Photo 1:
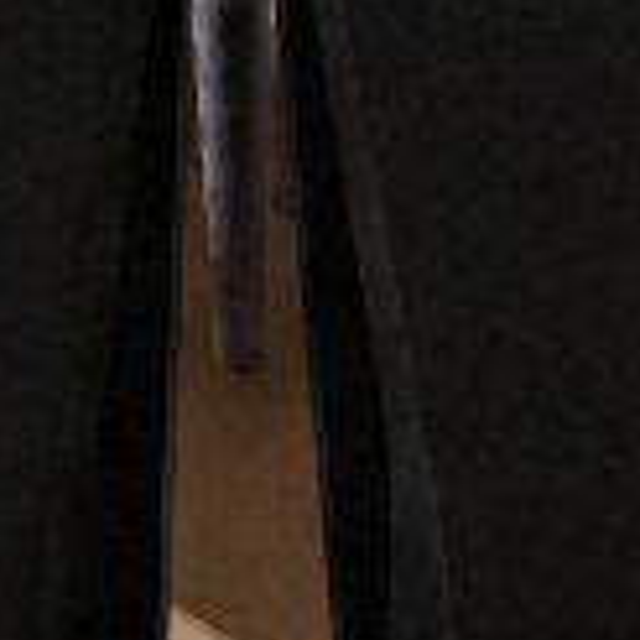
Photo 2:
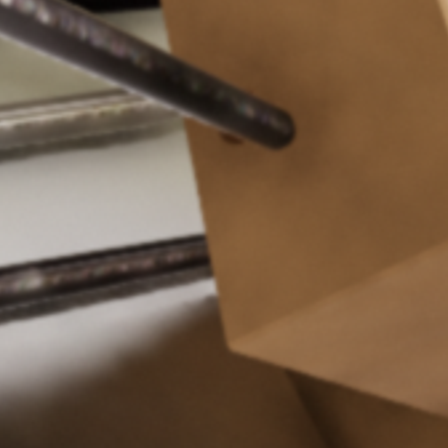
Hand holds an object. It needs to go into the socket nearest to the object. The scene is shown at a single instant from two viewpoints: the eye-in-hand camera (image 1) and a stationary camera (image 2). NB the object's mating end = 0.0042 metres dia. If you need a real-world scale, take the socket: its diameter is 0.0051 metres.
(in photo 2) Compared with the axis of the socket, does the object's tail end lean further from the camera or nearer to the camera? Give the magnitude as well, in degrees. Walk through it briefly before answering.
Leading end at [286, 134]
30 mm back along its center line: [56, 28]
If it were straight, that would be at [52, 26]
The difference has a component of 5.0 px nearer to the camera
At about 8.65 px/mm, that's 5.0 / 8.65 = 0.6 mm
Its tail end leans asin(0.6 / 30) = 1° that way, so its leading end points further from the camera
So: Nearer, 1°
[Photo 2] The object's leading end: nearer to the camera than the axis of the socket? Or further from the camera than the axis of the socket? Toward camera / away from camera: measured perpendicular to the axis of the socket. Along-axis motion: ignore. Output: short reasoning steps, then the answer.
Photo 2: leading end at [286, 134], socket at [238, 116]
Photo 1: leading end at [242, 358], socket at [331, 334]
Let g be the gap along the axis, d the offset away from photo 2's camera, and s the offset downward in photo 2
s ≈ -0.3 mm
In photo 2 it looks -4.4 mm out along the axis: 0.66 g + 0.75 d = -4.4
In photo 1 it looks -6.1 mm across the axis (right is positive): 0.92 d - 0.38 s = -6.1
Solving: g = 1.0 mm, d = -6.8 mm
So: Nearer
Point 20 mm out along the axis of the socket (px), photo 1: [340, 222]
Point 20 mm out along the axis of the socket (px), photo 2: [92, 49]
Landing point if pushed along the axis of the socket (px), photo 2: [293, 137]
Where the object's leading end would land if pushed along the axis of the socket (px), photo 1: [242, 363]
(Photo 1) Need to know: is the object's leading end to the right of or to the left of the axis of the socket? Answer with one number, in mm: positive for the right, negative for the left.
-6.2
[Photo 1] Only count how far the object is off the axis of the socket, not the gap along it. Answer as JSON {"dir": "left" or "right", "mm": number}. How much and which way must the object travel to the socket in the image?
{"dir": "right", "mm": 6.2}
